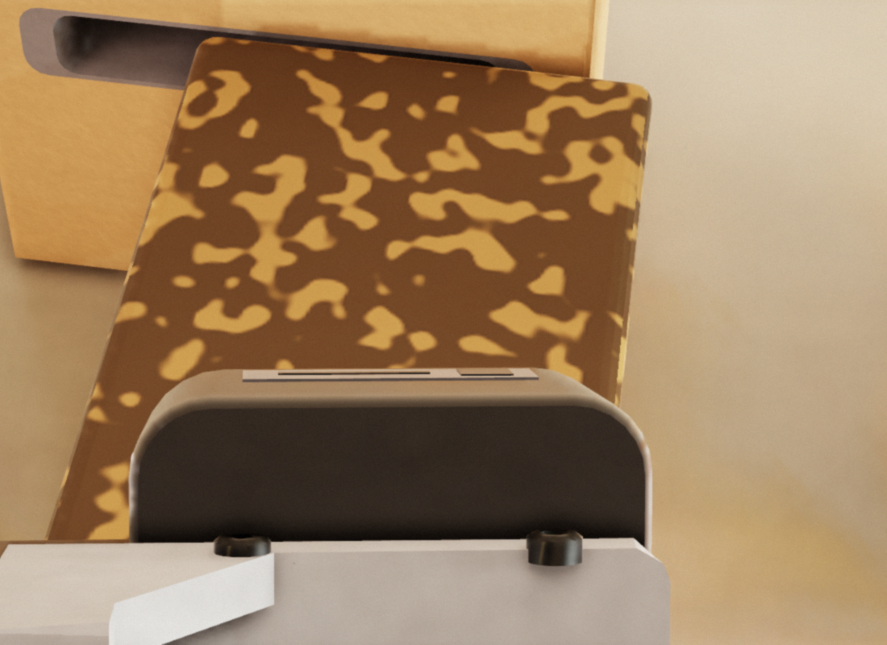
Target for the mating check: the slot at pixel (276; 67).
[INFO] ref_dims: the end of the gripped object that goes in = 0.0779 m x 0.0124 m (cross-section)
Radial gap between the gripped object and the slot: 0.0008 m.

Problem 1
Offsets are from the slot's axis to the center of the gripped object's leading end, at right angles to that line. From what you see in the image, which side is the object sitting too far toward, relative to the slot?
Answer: The right
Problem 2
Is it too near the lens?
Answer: Yes
